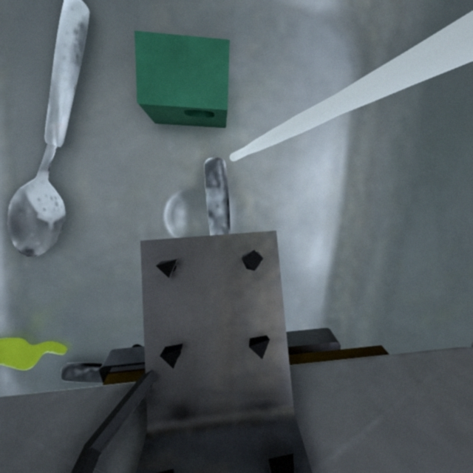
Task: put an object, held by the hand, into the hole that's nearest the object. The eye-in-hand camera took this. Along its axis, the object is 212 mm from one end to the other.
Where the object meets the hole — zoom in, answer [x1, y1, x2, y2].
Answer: [130, 80, 310, 260]
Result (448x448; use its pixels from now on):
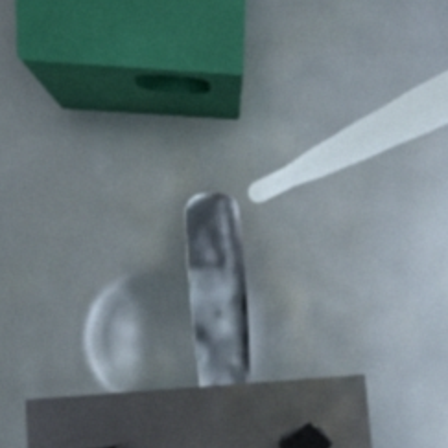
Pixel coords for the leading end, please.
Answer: (210, 195)
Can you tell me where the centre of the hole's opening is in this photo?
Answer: (173, 84)
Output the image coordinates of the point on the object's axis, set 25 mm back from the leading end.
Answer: (217, 280)
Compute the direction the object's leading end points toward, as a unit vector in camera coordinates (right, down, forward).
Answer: [-0.07, -1.00, -0.01]
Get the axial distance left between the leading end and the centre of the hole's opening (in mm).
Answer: 29 mm
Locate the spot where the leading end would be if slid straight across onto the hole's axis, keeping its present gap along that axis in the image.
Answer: (172, 193)
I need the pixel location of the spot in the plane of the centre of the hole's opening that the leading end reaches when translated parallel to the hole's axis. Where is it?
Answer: (213, 87)
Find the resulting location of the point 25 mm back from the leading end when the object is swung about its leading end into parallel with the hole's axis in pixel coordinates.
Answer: (209, 282)
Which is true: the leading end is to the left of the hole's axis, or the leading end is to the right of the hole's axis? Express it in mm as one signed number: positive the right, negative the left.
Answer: 11
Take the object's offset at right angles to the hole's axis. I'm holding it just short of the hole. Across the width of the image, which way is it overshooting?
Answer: To the right.
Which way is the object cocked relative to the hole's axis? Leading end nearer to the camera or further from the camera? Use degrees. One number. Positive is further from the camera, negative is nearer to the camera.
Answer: 10
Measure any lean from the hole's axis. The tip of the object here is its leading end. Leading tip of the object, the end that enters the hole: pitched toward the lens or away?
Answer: Away
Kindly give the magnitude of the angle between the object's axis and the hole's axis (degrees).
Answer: 11°
